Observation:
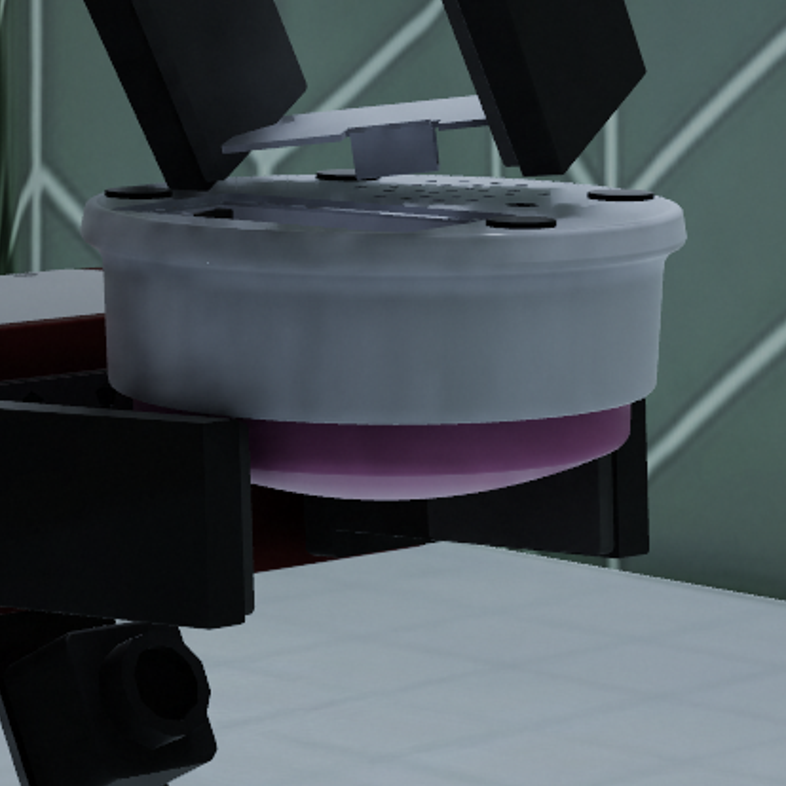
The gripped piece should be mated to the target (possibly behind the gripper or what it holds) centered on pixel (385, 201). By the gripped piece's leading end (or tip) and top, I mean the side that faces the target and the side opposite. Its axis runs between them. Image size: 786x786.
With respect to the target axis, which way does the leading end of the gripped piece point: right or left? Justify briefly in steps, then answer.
Leading end at (398, 175)
10 mm back along its center line: (389, 106)
If it were straight, that would be at (399, 106)
The difference has a component of 10.0 px left
At about 6.94 px/mm, that's 10.0 / 6.94 = 1.4 mm
Its top leans asin(1.4 / 10) = 8° that way, so its leading end points right
Answer: Right

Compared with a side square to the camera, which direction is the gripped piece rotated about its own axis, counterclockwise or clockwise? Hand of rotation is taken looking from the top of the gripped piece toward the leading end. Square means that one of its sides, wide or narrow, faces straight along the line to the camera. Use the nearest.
Clockwise

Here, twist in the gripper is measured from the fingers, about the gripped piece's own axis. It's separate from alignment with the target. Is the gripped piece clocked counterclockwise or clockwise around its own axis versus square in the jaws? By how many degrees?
Counterclockwise, 25°
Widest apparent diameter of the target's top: 596 px
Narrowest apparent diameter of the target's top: 63 px
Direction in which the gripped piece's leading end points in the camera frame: [0.12, 0.98, 0.16]
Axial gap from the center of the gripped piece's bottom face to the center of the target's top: 3.6 mm
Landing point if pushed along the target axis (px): (397, 199)
